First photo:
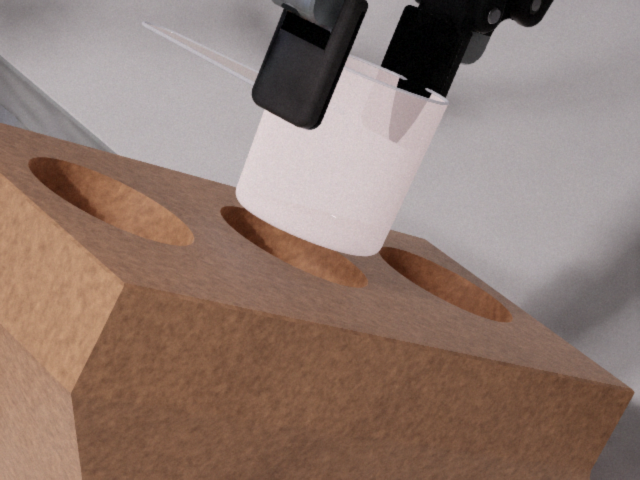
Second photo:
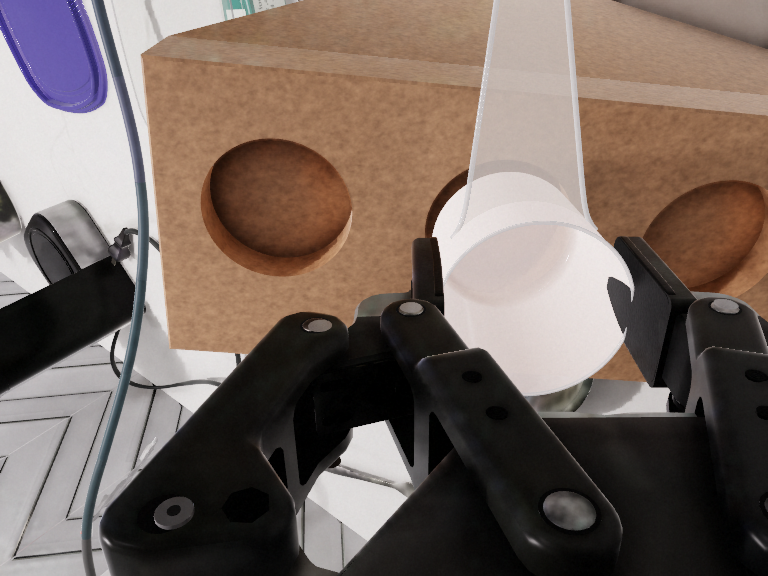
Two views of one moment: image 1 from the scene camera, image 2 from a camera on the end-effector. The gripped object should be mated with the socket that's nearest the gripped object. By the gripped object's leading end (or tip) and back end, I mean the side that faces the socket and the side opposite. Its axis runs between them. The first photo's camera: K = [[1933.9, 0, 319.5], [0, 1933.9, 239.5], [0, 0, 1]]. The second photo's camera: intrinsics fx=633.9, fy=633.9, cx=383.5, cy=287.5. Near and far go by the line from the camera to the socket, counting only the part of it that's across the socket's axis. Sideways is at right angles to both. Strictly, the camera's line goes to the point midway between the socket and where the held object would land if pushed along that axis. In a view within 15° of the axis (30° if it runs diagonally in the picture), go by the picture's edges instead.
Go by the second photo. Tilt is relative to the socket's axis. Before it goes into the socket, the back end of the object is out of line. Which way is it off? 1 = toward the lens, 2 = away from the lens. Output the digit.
1
